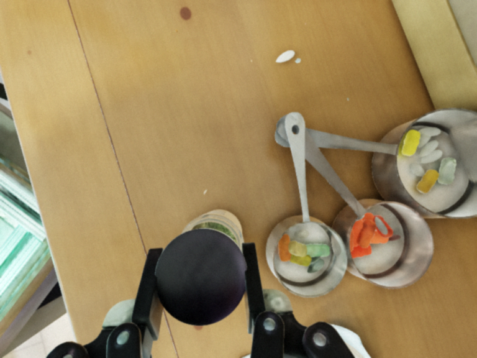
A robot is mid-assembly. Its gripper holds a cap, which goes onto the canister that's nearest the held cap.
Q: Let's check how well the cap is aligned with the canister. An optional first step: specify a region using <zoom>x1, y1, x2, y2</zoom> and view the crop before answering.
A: <zoom>90, 168, 280, 358</zoom>
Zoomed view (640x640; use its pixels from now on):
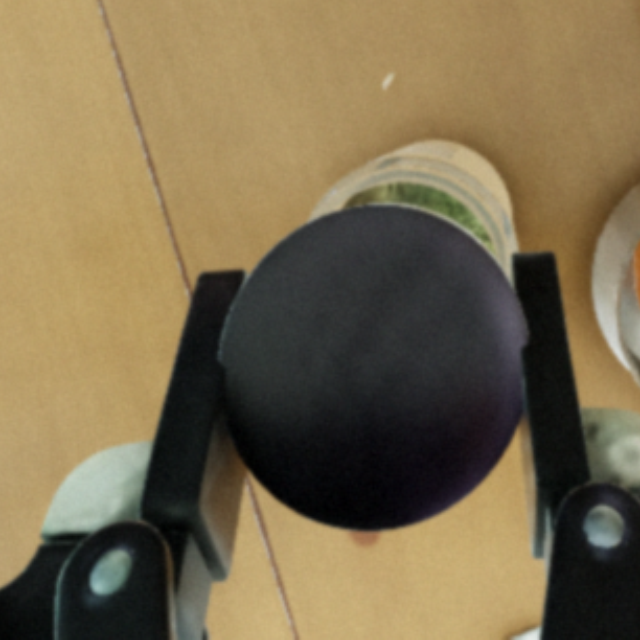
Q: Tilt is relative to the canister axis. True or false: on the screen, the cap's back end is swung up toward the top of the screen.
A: True
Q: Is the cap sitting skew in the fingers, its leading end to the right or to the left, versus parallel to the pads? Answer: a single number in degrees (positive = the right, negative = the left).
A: 0
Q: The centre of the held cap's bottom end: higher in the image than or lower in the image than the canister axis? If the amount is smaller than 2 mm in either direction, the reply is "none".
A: lower
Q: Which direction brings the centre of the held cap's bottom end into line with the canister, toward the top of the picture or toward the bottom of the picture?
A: up
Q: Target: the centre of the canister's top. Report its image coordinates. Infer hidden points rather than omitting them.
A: (400, 283)
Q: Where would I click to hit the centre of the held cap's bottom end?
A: (382, 348)
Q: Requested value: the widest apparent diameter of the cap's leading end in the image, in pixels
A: 302
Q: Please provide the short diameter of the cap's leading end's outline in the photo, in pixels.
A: 284
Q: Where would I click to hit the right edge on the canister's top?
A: (513, 282)
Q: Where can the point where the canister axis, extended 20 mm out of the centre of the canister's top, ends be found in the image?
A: (386, 311)
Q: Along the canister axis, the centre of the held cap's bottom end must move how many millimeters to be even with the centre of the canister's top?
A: Unclear from nearly end-on: probably 10 to 26 mm. A side view would settle it.
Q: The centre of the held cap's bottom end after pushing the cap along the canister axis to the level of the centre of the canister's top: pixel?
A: (393, 324)
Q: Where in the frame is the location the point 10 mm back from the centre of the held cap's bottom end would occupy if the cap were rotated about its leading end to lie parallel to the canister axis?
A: (373, 368)
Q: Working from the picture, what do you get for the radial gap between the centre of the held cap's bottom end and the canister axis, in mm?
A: 7
